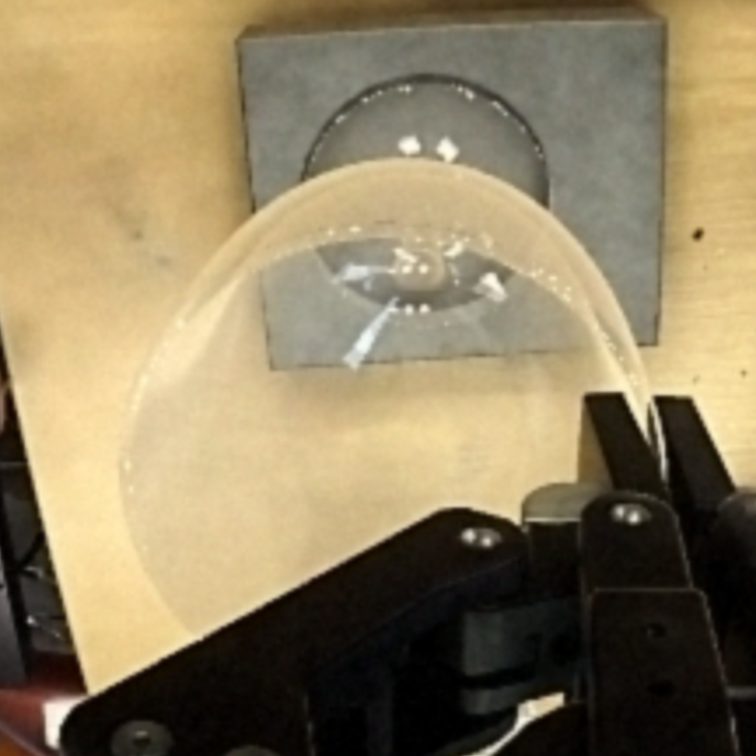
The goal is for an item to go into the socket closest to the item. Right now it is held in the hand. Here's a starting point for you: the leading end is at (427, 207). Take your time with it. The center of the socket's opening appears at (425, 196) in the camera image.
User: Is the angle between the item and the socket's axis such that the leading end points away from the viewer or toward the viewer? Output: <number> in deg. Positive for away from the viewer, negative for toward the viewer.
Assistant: +7
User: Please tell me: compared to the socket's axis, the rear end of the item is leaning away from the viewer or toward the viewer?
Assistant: toward
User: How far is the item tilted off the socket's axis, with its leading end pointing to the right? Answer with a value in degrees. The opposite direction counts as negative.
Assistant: +4
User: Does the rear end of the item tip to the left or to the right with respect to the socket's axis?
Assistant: left
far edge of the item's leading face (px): (448, 324)
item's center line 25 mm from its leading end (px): (425, 223)
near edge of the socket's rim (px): (403, 75)
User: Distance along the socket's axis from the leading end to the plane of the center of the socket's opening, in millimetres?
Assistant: Can't tell exactly at this size: probably 0 to 19 mm. A closer look would settle it.
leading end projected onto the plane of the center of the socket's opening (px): (425, 195)
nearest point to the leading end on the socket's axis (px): (428, 208)
